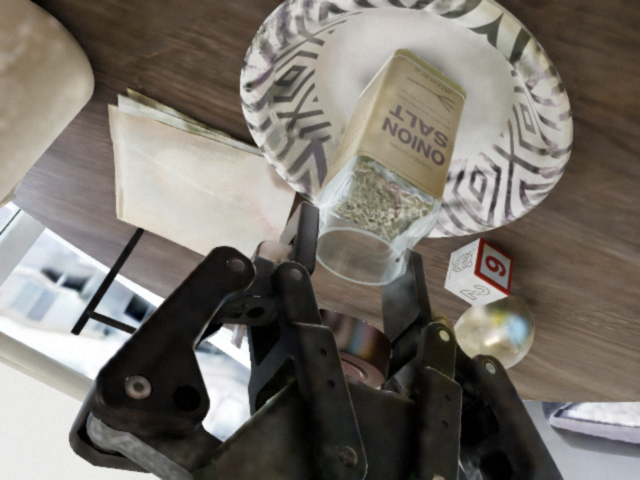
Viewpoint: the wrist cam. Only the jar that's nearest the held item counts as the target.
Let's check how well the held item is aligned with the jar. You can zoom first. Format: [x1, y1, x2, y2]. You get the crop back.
[210, 170, 450, 410]
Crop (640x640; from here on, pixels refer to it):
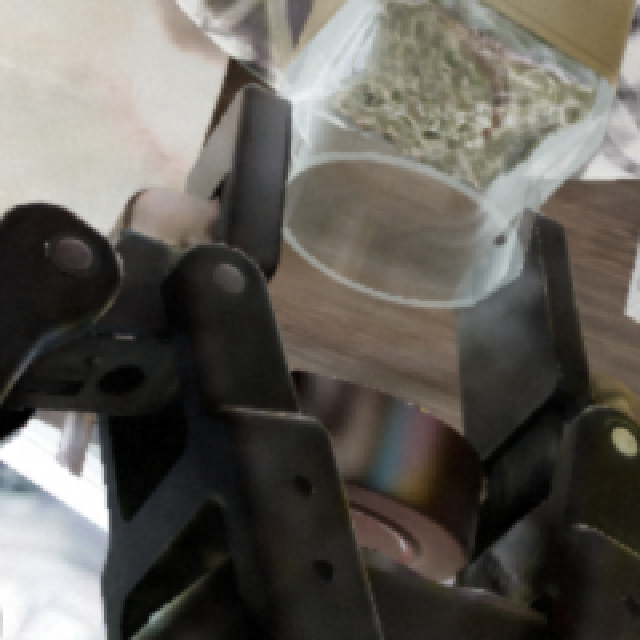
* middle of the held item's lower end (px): (322, 441)
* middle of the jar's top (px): (393, 234)
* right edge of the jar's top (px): (520, 276)
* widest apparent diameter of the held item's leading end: 328 px
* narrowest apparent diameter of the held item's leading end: 119 px
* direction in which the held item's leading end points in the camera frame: [0.23, -0.82, 0.52]
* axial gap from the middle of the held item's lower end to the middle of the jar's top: 33 mm
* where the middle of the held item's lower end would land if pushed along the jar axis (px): (388, 242)

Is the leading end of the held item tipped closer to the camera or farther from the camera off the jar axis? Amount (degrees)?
closer, 2°

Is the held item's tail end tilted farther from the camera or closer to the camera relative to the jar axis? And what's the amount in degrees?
farther, 2°

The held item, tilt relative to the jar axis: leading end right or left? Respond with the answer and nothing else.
left

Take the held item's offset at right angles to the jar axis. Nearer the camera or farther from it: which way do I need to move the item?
Nearer the camera.

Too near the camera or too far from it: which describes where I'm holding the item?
Too far from it.
